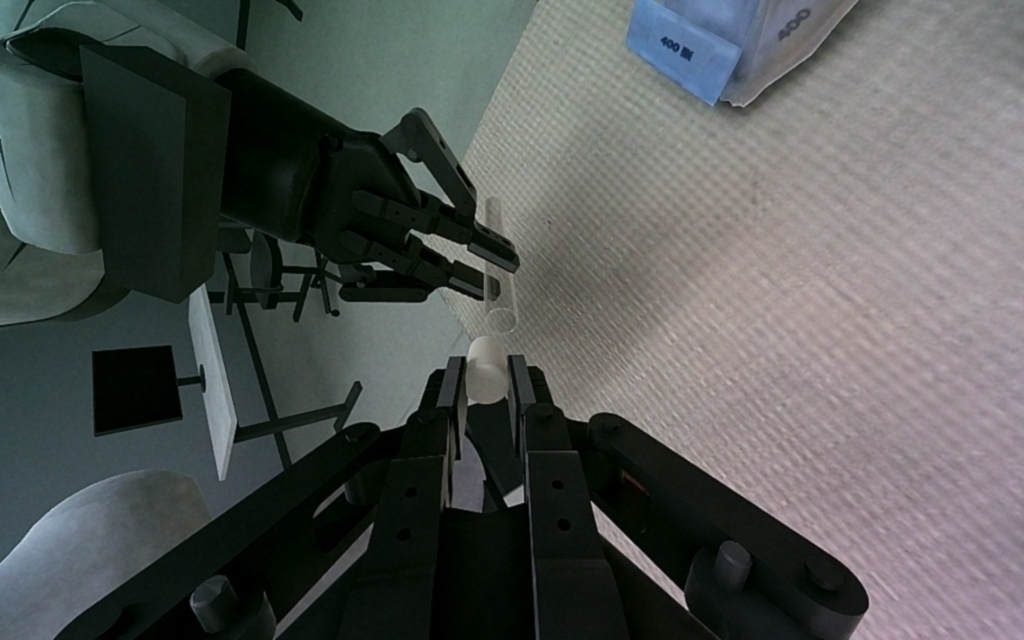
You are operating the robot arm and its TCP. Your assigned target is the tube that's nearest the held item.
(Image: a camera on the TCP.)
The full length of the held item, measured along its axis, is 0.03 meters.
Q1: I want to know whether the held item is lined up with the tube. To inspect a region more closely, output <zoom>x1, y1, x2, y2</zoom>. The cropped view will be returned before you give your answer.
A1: <zoom>420, 250, 620, 450</zoom>
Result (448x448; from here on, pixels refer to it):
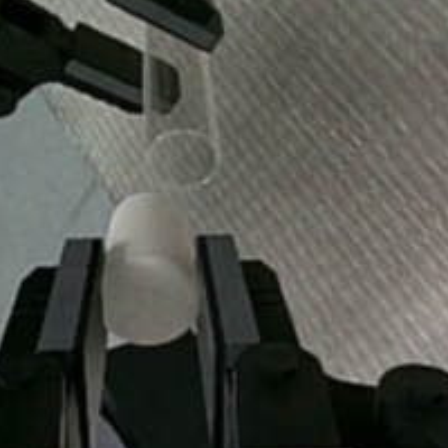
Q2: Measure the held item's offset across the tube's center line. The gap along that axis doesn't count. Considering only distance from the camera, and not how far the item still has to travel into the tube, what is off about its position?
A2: It is too close to the camera
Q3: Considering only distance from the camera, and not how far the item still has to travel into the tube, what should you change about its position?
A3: Move it farther from the camera
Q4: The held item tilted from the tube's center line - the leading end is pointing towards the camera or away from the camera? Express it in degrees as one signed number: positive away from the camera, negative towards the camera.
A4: 14
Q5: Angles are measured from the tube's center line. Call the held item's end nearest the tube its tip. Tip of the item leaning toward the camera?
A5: No
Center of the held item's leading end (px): (148, 223)
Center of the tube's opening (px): (182, 161)
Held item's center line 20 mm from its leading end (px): (148, 274)
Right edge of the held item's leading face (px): (186, 221)
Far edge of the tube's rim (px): (183, 187)
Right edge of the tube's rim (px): (216, 160)
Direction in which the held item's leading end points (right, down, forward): [-0.07, -0.41, 0.91]
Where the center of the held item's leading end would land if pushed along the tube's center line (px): (147, 129)
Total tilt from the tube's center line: 14°
